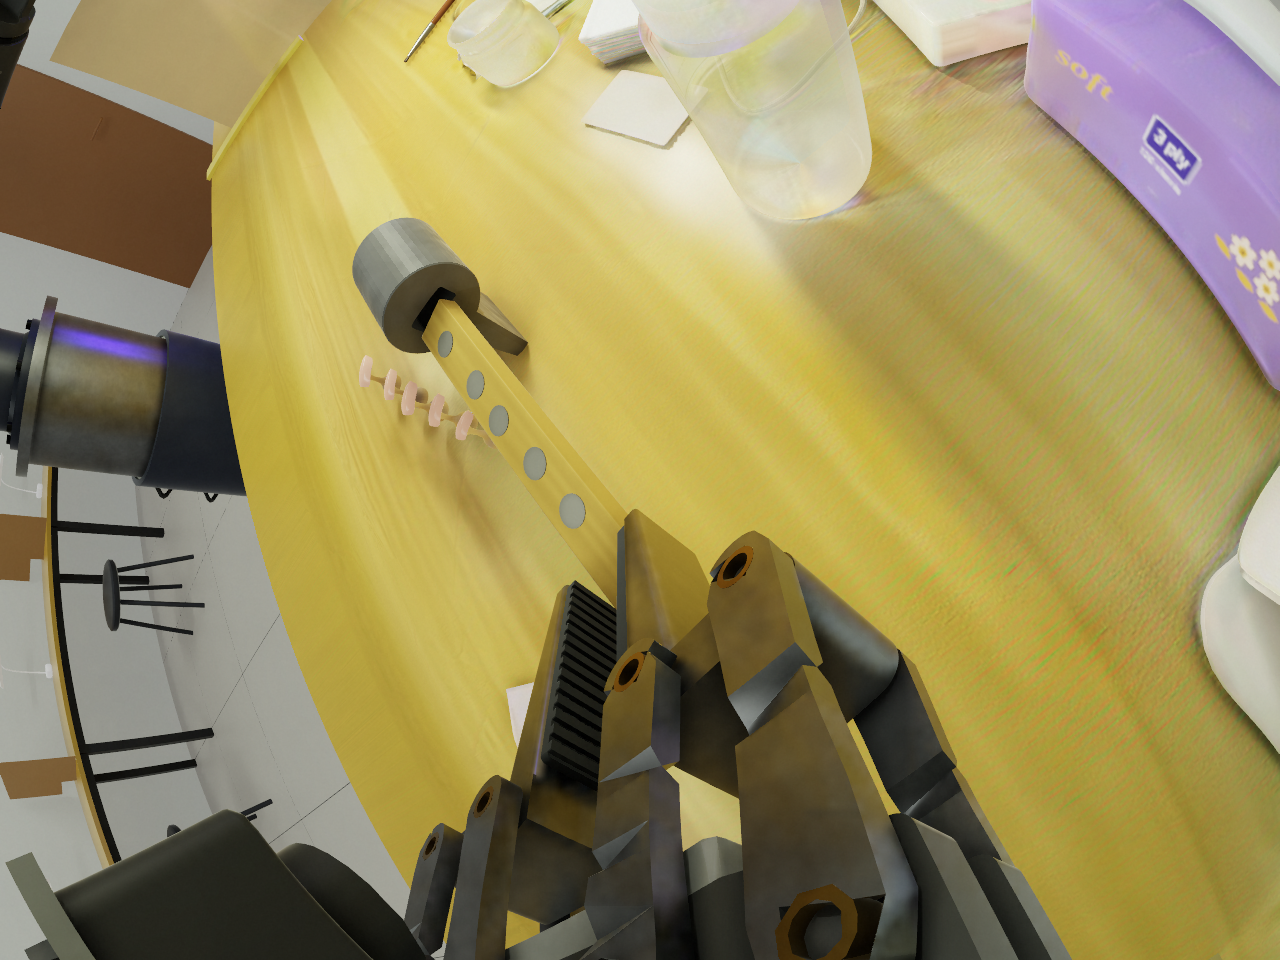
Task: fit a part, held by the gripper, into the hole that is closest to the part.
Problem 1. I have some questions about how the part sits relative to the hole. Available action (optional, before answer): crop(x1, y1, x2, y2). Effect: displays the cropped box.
crop(360, 240, 580, 460)
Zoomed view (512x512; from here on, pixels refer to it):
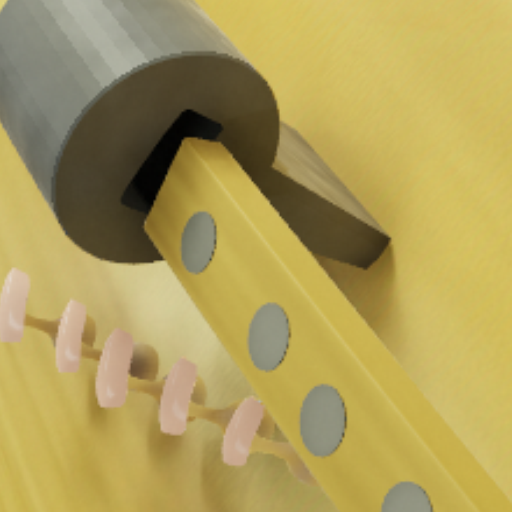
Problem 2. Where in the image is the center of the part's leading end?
[181, 184]
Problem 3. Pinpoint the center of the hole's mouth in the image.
[170, 163]
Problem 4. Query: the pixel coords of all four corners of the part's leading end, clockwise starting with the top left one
[183, 133], [223, 141], [179, 232], [140, 227]
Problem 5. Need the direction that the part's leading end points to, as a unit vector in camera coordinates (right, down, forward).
[-0.60, -0.69, 0.41]
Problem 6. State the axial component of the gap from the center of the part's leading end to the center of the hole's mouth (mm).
2.2 mm
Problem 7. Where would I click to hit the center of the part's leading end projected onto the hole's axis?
[175, 170]
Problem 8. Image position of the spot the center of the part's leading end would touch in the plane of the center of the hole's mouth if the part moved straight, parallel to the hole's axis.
[176, 177]
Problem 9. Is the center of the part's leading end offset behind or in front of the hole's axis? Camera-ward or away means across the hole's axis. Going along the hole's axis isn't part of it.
behind
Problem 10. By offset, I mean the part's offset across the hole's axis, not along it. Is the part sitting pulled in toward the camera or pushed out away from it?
Pushed out away from the camera, 3.2 mm.
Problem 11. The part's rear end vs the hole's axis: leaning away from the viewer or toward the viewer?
toward
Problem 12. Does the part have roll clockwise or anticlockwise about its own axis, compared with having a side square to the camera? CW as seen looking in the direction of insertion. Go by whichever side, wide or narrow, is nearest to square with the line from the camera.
anticlockwise
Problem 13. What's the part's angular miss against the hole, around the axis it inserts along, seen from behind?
12.5 degrees counterclockwise
